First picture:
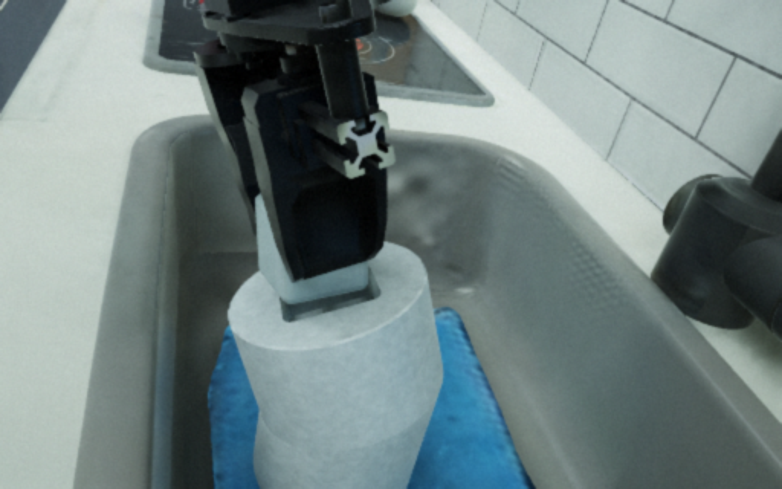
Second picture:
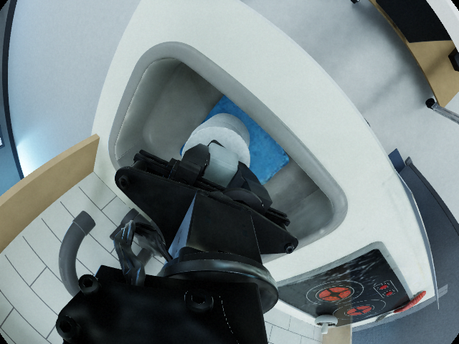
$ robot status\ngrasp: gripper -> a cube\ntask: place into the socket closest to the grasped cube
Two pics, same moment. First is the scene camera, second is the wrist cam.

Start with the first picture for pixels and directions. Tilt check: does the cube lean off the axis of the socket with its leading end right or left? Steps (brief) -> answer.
Leading end at [312, 281]
10 mm back along its center line: [311, 248]
If it were straight, that would be at [304, 250]
The difference has a component of 7.7 px right
At about 3.64 px/mm, that's 7.7 / 3.64 = 2.1 mm
Its tail end leans asin(2.1 / 10) = 12° that way, so its leading end points left
Answer: left
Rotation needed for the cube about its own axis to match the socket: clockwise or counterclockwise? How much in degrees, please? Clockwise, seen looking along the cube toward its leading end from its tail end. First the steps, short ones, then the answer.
Across its leading end, its midline runs from [271, 289] to [351, 273]
Matched to the socket, that would run from [268, 284] to [354, 278]
So it's rolled about 15° counterclockwise
Answer: clockwise, 15°
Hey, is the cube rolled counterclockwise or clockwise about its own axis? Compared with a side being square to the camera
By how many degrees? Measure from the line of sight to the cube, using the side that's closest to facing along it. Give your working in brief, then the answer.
Across its leading end, its midline runs from [271, 289] to [351, 273]
Square to the camera, that would run from [268, 282] to [355, 280]
So it's rolled about 21° counterclockwise
Answer: counterclockwise, 21°
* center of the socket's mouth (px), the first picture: [326, 286]
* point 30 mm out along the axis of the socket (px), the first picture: [302, 190]
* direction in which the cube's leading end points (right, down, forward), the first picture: [-0.03, 0.92, 0.38]
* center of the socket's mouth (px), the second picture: [215, 161]
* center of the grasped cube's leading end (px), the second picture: [219, 159]
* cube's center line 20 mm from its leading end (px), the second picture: [216, 173]
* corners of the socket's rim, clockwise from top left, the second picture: [213, 138], [239, 159], [217, 182], [192, 163]
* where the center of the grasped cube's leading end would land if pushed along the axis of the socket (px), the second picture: [219, 158]
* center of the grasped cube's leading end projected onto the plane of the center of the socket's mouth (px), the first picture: [314, 289]
